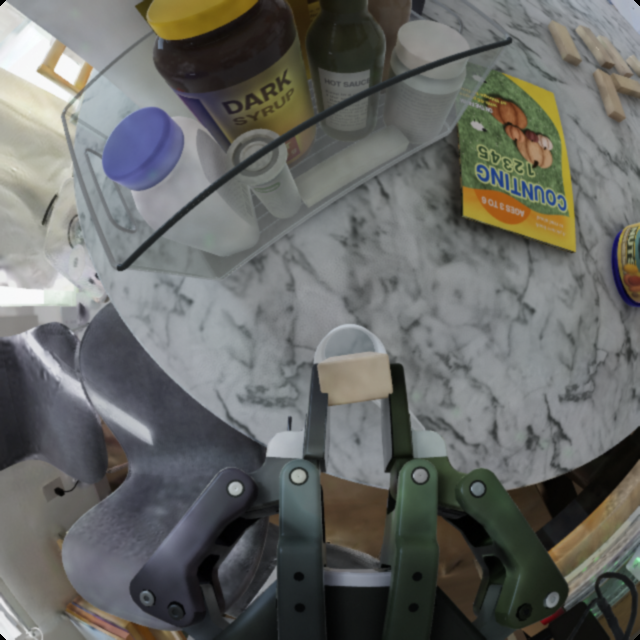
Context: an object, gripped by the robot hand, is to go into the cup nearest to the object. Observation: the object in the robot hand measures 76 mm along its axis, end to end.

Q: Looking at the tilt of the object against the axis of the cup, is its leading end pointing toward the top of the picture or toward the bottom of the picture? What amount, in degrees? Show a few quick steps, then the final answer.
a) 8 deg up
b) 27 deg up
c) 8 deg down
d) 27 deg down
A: Leading end at [351, 367]
50 mm back along its center line: [353, 374]
If it were straight, that would be at [353, 389]
The difference has a component of 15.0 px toward the top of the picture
At about 2.27 px/mm, that's 15.0 / 2.27 = 6.6 mm
Its rear end leans asin(6.6 / 50) = 8° that way, so its leading end points toward the bottom of the picture
=> c
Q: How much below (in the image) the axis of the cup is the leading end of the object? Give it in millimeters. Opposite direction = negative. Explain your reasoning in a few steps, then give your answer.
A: Leading end at [351, 367], cup at [350, 363]
Gap along the axis ≈ 13.8 mm
Pushed straight in, it lands at [351, 363]
Its miss has a component of 0.6 px toward the top of the picture
Scale that way ≈ 1.56 px/mm
Offset = 0.6 / 1.56 = 0.4 mm
=> -0.4
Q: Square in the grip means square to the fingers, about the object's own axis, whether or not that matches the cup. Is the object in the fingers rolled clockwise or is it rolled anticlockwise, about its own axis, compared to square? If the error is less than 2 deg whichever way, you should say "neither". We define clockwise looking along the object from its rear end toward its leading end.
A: Anticlockwise
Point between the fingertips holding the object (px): [357, 376]
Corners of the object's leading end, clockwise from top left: [328, 357], [370, 351], [374, 377], [332, 383]
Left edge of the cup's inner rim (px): [315, 363]
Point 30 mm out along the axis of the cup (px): [351, 373]
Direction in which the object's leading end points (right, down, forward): [0.08, 0.09, 0.99]
